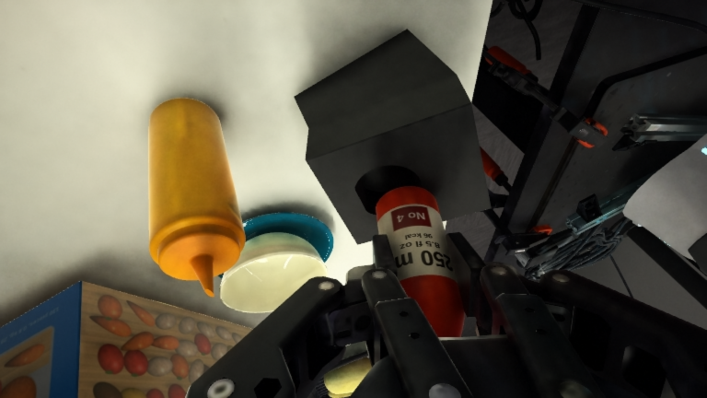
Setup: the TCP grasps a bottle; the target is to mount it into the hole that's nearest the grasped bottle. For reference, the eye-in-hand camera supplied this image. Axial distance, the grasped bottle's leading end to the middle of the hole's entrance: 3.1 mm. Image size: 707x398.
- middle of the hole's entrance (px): (388, 192)
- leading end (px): (404, 204)
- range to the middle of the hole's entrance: 19.3 cm
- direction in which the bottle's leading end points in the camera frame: [-0.05, -0.72, 0.69]
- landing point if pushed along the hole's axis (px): (404, 200)
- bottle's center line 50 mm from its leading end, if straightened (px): (419, 285)
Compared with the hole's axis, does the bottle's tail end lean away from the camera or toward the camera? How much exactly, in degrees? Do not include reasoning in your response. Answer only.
away, 3 deg
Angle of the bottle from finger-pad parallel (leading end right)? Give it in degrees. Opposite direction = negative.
-1
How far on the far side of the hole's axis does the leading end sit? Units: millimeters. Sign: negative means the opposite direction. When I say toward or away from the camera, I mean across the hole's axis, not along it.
8.2
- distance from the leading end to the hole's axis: 11.3 mm
